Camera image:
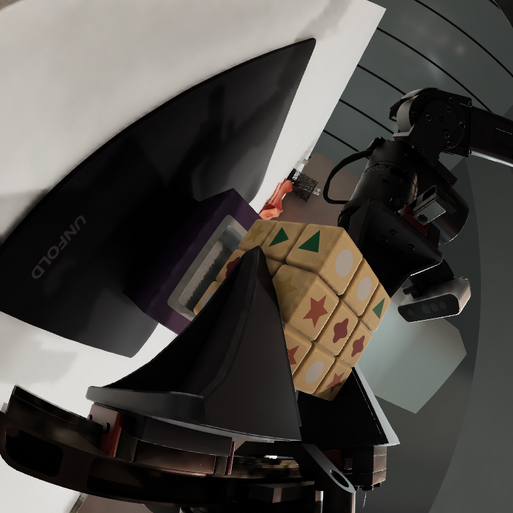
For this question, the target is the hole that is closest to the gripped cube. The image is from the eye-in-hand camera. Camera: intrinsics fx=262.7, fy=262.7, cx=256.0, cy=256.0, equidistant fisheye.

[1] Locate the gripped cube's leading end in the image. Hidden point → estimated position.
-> (260, 291)

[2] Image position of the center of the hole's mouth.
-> (236, 287)

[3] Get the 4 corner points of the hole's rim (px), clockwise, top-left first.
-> (229, 223), (283, 276), (243, 345), (176, 300)

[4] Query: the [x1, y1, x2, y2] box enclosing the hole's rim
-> [176, 223, 283, 345]

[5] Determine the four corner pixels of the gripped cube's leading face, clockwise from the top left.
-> (256, 217), (314, 275), (264, 351), (191, 310)

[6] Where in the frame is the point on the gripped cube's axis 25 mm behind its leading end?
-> (288, 305)

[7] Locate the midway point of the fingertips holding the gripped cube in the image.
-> (293, 286)

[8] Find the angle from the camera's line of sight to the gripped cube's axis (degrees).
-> 37

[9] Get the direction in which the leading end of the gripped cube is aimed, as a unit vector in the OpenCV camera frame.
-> [-0.52, -0.17, 0.84]

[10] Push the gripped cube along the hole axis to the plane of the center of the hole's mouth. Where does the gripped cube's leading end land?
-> (230, 285)

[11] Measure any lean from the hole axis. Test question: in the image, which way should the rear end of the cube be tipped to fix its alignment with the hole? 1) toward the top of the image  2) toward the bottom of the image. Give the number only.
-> 1

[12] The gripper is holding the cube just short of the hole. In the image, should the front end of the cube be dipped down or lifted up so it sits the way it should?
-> down

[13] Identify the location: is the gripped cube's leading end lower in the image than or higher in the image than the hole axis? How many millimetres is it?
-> 1 mm higher

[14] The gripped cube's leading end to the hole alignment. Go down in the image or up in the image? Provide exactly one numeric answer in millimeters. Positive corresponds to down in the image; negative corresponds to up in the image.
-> 1

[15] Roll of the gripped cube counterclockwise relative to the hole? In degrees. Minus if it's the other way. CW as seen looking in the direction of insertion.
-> 3

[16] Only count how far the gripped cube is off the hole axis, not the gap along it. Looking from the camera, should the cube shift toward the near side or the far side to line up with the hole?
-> Far side

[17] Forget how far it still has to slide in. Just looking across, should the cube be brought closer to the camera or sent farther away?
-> farther away

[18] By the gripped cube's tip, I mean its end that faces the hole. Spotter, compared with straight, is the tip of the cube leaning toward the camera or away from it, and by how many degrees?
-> Away from the camera, 2°

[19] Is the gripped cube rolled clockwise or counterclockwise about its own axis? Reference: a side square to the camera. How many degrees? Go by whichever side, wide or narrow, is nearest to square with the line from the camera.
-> 8 degrees clockwise

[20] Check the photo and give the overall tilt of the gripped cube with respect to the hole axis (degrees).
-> 10
